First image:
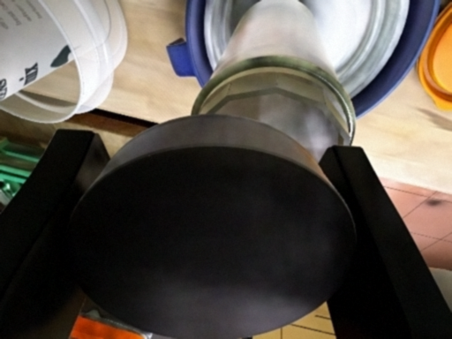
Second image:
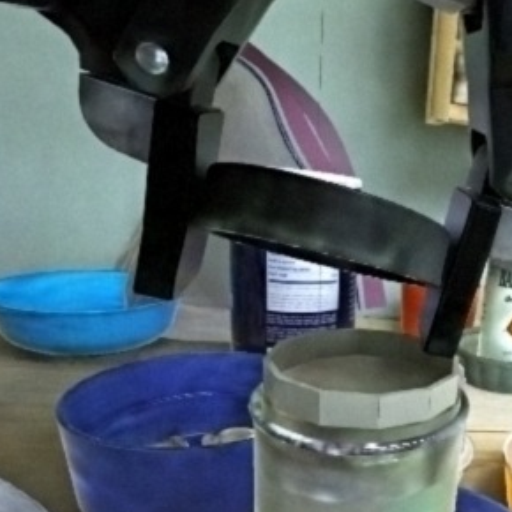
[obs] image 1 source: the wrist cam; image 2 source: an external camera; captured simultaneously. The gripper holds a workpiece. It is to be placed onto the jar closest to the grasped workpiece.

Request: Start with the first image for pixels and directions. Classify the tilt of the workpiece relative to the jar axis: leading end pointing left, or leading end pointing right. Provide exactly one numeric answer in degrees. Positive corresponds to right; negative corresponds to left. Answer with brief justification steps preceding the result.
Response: Leading end at [214, 223]
10 mm back along its center line: [214, 262]
If it were straight, that would be at [204, 268]
The difference has a component of 9.8 px right
At about 5.28 px/mm, that's 9.8 / 5.28 = 1.9 mm
Its rear end leans asin(1.9 / 10) = 11° that way, so its leading end points left
So: -11
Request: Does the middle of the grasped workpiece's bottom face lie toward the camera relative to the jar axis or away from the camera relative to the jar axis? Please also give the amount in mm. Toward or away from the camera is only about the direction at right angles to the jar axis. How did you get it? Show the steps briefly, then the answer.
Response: The first image: leading end at [214, 223], jar at [265, 161]
The second image: leading end at [324, 260], jar at [367, 357]
Let g be the gap along the axis, d the offset away from the first image's camera, and s the offset to the right in the first image
s ≈ -9.9 mm
In the first image it looks 14.5 mm out along the axis: 0.67 g + 0.74 d + 0.08 s = 14.5
In the second image it looks 20.4 mm out along the axis: 0.94 g - 0.35 d + 0.03 s = 20.4
Solving: g = 22.2 mm, d = 0.5 mm
So: Away, 0.5 mm
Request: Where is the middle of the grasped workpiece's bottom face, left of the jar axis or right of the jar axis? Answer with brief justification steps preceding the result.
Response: Leading end at [214, 223], jar at [265, 161]
Gap along the axis ≈ 22.2 mm
Pushed straight on, it lands at [230, 158]
Its miss has a component of 34.9 px left
Scale that way ≈ 3.52 px/mm
Offset = 34.9 / 3.52 = 9.9 mm
So: Left
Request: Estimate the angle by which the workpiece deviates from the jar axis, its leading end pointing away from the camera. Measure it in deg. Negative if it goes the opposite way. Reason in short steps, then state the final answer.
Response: If it were straight, the workpiece would be seen about 59° from end-on
It's seen about 44° from end-on
Its rear end leans 59 - 44 = 15° toward the camera, so its leading end points away from the camera
So: +15
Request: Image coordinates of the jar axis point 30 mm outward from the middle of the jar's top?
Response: [256, 265]
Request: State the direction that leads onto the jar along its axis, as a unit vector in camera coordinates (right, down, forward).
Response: [0.17, -0.69, 0.70]
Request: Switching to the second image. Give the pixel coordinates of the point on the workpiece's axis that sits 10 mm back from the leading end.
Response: [335, 215]
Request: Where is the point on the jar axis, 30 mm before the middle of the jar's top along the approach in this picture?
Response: [374, 228]
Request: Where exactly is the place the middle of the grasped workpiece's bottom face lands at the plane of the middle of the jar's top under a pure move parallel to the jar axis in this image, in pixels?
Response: [322, 357]
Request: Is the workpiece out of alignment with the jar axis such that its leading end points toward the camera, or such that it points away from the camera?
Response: Toward
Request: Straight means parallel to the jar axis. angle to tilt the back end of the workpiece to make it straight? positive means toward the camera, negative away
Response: +15°
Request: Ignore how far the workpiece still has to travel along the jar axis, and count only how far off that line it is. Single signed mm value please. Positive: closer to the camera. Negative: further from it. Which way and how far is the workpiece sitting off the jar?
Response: 0.9
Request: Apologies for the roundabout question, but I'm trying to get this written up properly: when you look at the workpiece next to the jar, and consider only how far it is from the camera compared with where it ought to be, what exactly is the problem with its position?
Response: It's too close to the camera
